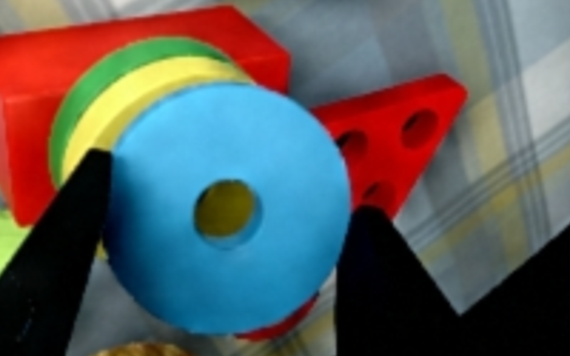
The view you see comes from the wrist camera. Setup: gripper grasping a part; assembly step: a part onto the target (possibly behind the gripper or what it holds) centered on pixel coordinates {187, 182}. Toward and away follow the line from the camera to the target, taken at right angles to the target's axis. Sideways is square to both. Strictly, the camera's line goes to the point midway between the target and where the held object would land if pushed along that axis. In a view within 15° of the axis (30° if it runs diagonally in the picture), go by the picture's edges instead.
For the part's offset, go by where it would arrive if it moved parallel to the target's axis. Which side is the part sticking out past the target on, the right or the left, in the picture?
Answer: right

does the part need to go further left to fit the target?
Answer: yes

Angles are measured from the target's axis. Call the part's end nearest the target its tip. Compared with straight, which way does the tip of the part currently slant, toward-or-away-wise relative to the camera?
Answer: Away from the camera
